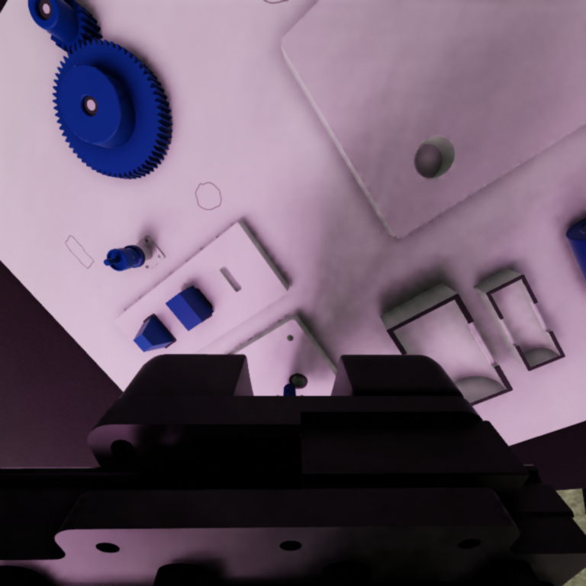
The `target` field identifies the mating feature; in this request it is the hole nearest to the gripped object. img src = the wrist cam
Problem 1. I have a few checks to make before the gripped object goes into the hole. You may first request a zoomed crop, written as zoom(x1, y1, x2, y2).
zoom(230, 340, 330, 440)
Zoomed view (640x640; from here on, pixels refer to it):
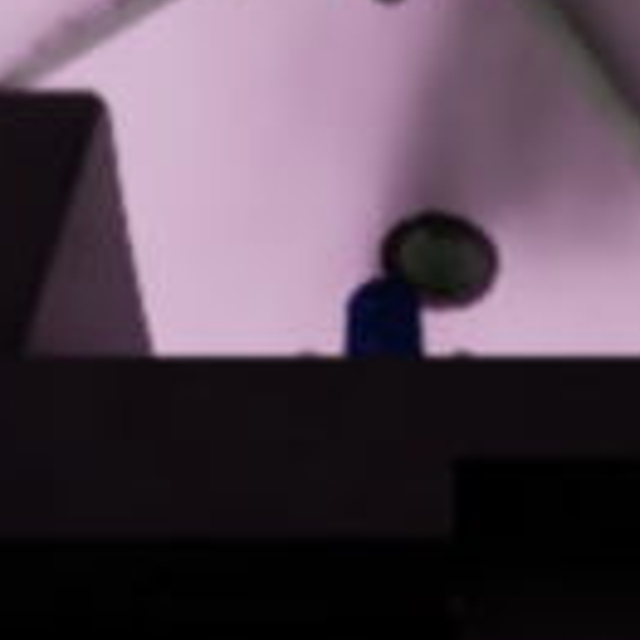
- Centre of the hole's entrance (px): (439, 262)
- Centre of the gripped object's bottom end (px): (383, 311)
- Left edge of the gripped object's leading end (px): (345, 304)
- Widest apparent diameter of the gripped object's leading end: 77 px
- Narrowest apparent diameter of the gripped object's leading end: 72 px
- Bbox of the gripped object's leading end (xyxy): [345, 275, 422, 347]
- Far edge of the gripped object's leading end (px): (377, 347)
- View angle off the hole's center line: 37°
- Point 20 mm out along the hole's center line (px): (414, 397)
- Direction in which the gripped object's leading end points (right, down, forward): [-0.02, -0.12, 0.99]
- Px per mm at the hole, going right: 9.6
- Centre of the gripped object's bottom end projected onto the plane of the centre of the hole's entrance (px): (389, 286)
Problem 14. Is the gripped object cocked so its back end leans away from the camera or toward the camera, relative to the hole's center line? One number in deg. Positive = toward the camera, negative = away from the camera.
12
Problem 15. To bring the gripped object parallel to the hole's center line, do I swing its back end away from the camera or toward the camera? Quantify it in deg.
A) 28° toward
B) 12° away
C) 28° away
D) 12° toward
B
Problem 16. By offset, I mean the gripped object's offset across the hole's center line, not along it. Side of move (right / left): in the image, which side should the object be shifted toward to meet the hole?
Right
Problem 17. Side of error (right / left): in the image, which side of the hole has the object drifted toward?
Left
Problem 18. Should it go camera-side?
Yes.
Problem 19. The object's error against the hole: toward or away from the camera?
Away
